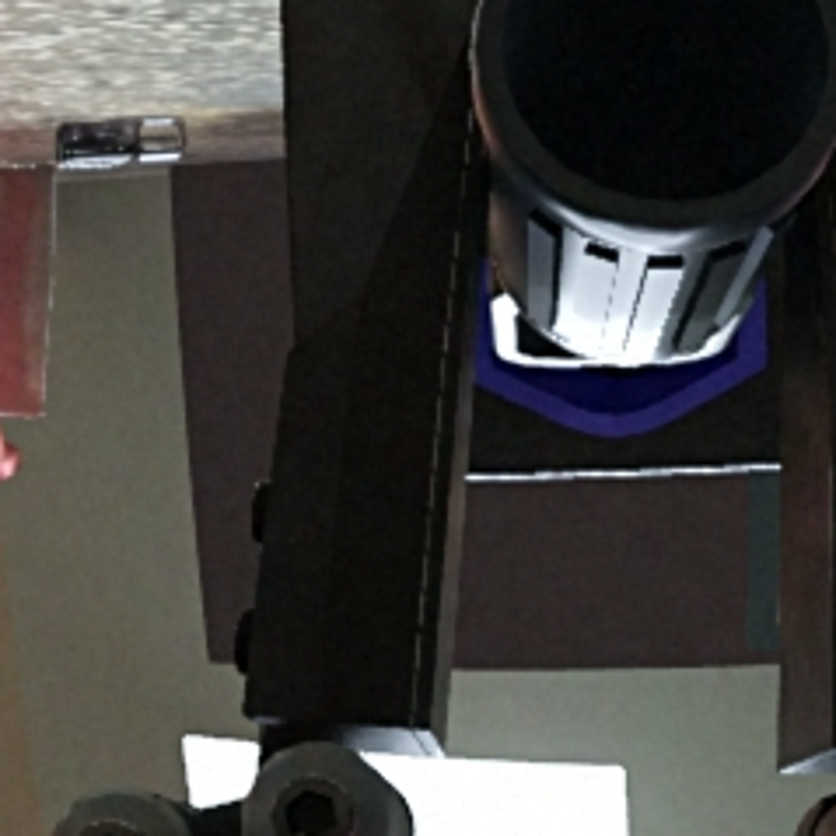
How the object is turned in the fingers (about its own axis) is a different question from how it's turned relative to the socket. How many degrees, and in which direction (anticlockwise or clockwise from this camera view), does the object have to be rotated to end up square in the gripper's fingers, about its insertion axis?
4°, clockwise

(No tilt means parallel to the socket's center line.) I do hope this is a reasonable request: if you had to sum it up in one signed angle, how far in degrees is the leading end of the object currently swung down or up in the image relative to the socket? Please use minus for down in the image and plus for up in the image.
-20°

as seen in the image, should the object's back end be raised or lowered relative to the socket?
it should be lowered.

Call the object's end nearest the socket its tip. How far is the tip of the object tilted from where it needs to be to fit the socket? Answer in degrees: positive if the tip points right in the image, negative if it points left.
-4°

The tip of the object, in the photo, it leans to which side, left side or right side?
left
